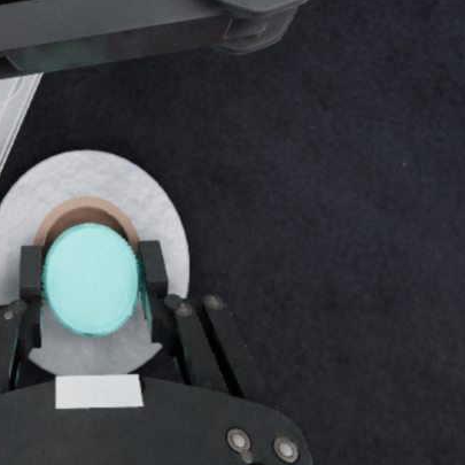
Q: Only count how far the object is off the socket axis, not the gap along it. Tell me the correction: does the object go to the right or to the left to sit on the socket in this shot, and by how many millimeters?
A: To the left, 1 millimeter
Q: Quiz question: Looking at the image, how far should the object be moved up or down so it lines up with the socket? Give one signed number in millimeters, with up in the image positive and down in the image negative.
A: +6 mm
